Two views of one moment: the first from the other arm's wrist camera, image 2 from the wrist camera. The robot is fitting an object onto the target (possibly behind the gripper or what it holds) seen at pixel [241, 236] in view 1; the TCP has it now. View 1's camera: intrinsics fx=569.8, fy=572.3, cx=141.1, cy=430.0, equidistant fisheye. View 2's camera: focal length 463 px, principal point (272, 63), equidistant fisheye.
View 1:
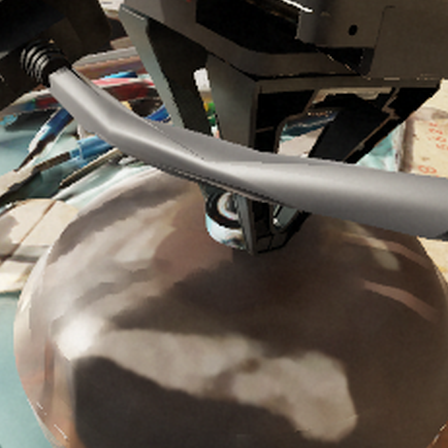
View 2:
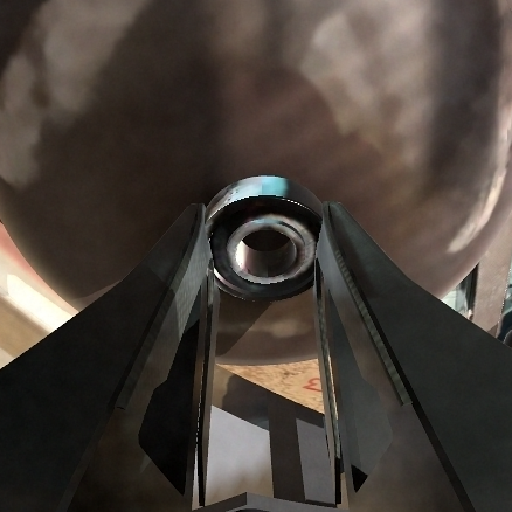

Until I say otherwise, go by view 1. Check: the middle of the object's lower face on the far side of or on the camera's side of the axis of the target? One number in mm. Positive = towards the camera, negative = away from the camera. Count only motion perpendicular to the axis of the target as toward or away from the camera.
0
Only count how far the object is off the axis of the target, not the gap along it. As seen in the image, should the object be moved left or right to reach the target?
Left
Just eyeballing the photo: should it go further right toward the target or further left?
It should go further left.
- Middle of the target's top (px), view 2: (266, 209)
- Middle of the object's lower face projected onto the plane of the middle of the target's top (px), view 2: (264, 213)
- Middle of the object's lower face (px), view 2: (265, 230)
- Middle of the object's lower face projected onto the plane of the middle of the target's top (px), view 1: (244, 236)
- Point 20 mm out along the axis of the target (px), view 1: (241, 192)
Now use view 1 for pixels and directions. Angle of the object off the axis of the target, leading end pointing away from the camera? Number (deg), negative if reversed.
3
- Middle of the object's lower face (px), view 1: (245, 223)
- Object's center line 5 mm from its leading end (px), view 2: (265, 243)
